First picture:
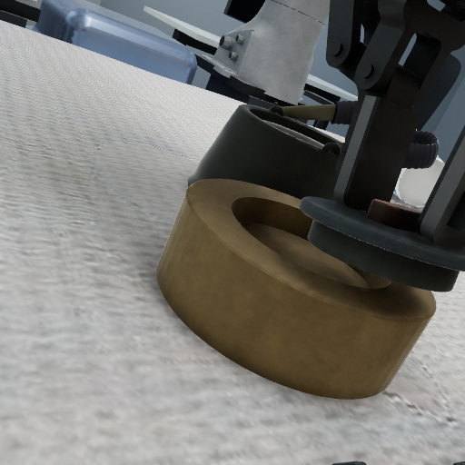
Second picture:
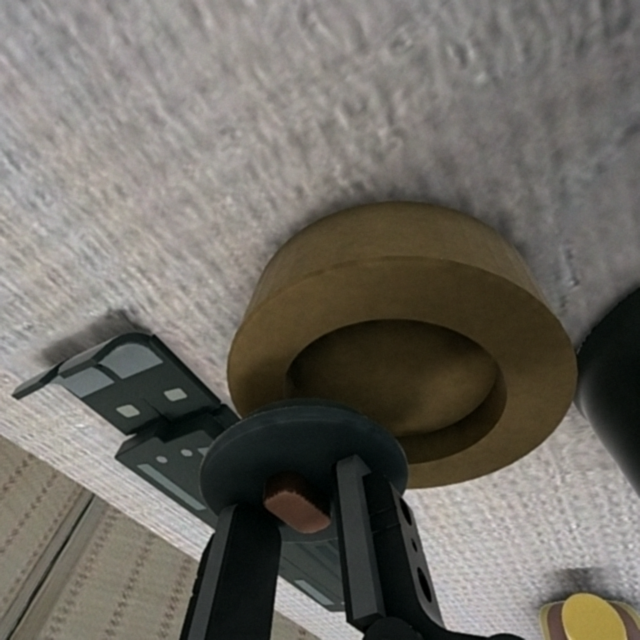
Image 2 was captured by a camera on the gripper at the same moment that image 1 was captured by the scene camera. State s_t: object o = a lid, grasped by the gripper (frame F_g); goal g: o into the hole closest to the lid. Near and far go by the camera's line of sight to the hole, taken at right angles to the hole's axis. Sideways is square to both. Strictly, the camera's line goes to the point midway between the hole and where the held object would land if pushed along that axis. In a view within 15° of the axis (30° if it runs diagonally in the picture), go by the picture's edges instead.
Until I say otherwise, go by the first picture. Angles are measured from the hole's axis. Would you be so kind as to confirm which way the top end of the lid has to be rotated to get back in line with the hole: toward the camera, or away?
Toward
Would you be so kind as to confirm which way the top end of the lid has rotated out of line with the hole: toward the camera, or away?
Away
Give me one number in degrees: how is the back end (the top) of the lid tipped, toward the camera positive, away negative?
-7.0°
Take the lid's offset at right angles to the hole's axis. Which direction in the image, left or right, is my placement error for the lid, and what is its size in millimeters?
Right, 23.9 mm
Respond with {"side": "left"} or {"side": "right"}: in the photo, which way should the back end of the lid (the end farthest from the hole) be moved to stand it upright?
{"side": "right"}
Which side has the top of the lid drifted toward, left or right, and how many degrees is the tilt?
Left, 7.9°
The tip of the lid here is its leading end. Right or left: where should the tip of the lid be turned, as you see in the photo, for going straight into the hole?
left
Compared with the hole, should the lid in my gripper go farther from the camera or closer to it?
It should go farther from the camera.
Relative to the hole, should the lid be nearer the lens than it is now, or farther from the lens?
Farther
